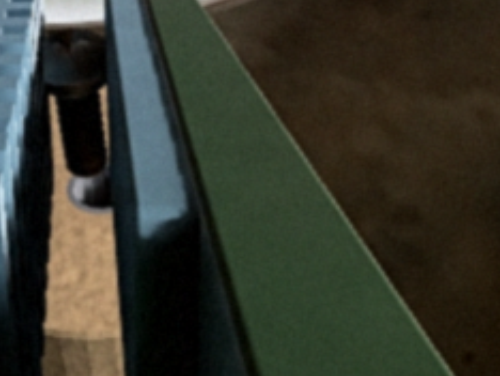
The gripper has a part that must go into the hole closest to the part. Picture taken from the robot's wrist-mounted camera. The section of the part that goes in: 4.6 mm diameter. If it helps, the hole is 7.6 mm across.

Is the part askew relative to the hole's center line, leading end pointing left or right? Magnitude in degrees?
Right, 1 deg
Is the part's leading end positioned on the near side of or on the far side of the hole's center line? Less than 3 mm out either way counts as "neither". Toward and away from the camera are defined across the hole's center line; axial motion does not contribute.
Near side
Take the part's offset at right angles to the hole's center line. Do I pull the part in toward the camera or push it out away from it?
Push it out away from the camera, 8 mm.
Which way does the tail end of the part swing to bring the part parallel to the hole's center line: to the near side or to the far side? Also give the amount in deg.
0 deg
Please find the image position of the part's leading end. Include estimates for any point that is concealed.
(87, 165)
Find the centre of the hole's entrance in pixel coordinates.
(103, 186)
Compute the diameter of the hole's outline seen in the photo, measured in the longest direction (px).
62 px
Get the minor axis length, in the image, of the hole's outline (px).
42 px
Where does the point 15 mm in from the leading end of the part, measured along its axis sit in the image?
(70, 49)
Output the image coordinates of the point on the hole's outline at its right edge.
(134, 182)
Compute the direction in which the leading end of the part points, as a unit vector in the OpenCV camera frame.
[0.08, 0.80, 0.60]
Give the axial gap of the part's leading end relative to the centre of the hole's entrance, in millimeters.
11 mm
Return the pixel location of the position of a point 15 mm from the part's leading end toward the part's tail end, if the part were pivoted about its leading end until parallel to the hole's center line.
(72, 49)
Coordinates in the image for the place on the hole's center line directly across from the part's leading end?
(95, 117)
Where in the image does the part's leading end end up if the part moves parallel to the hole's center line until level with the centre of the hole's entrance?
(96, 235)
